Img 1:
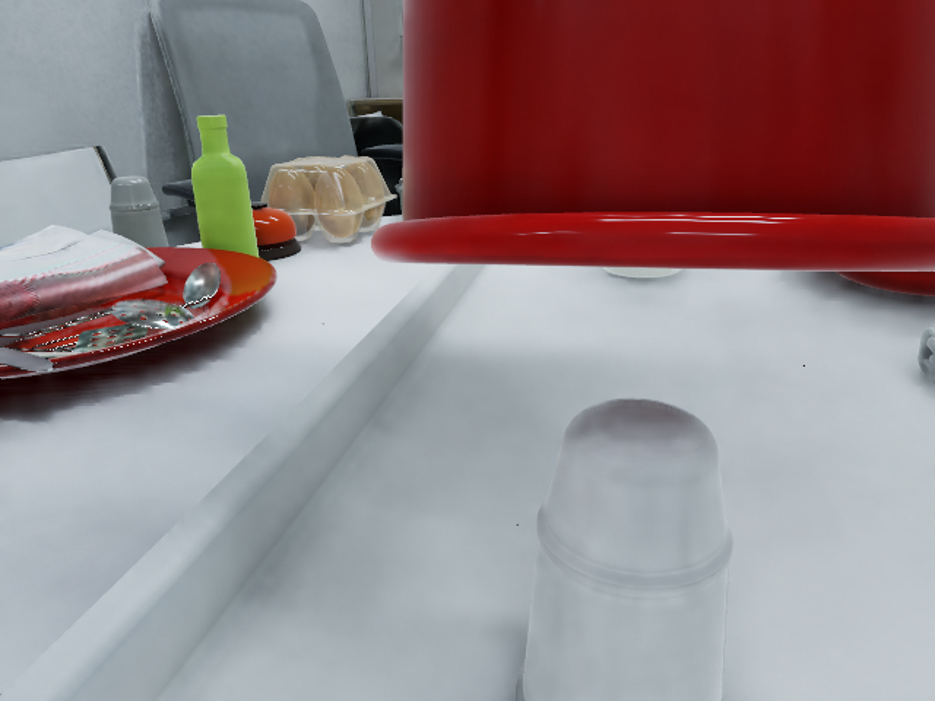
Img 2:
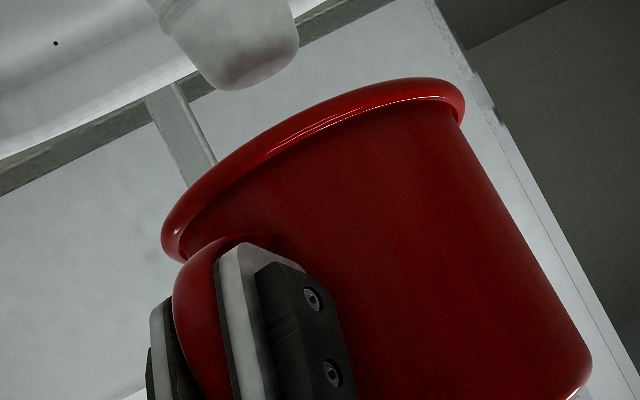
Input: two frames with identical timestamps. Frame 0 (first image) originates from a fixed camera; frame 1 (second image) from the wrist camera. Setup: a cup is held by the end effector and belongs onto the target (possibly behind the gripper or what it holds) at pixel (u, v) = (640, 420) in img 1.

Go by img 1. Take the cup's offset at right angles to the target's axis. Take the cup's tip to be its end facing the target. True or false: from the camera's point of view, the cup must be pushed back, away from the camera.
True
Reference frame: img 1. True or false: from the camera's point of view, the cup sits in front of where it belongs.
True
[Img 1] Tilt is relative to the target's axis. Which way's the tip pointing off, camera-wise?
Toward the camera.
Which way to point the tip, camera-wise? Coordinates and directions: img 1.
Away from the camera.
